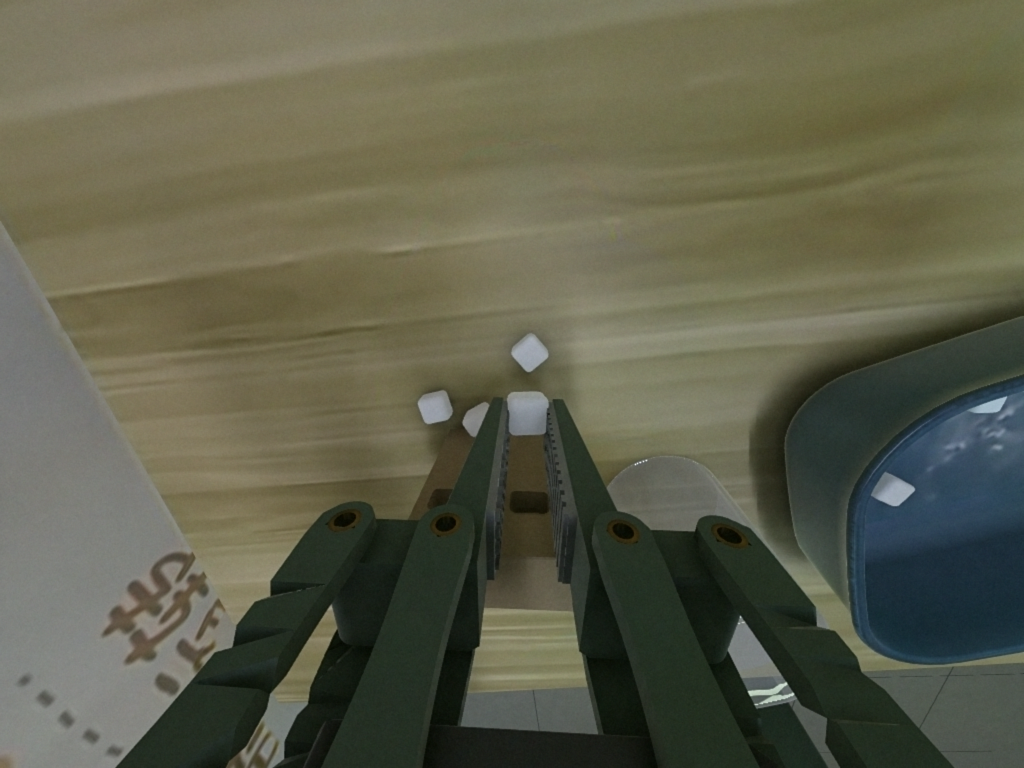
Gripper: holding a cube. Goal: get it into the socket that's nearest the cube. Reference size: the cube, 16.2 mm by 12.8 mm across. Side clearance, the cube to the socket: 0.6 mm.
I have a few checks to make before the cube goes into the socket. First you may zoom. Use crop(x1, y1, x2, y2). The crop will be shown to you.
crop(430, 360, 630, 560)
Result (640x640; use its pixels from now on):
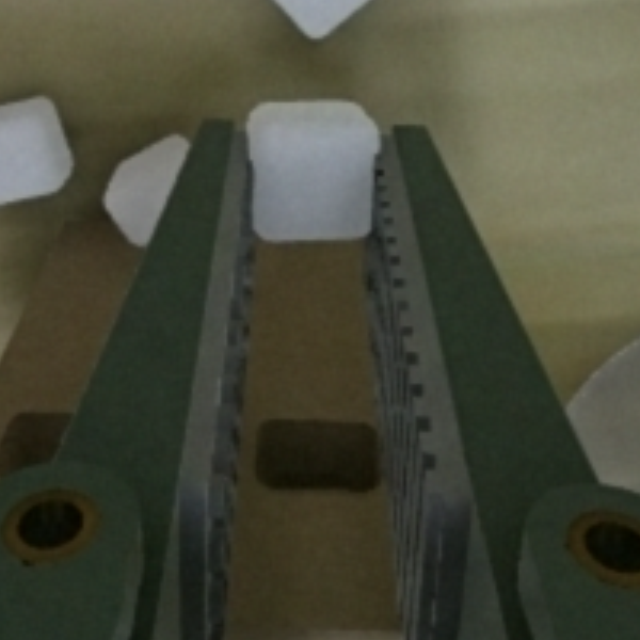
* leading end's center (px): [308, 226]

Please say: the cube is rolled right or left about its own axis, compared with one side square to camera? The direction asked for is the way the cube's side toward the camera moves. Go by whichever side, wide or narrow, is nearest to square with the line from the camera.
right

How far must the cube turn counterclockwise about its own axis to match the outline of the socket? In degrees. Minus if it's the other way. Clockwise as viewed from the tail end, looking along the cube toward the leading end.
-10

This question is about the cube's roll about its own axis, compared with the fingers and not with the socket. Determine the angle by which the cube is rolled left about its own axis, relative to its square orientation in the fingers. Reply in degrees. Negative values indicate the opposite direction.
-9

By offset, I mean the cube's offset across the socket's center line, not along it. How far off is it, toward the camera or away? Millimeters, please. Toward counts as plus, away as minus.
-6.9 mm

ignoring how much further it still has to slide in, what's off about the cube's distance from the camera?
it's too far
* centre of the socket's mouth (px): [317, 453]
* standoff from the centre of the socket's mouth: 31.7 mm
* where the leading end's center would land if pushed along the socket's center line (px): [303, 419]
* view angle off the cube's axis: 66°
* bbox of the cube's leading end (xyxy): [245, 205, 376, 248]

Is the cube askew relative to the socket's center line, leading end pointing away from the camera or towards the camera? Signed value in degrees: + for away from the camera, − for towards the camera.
-4

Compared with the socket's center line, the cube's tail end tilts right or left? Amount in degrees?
0°
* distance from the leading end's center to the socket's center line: 7.3 mm
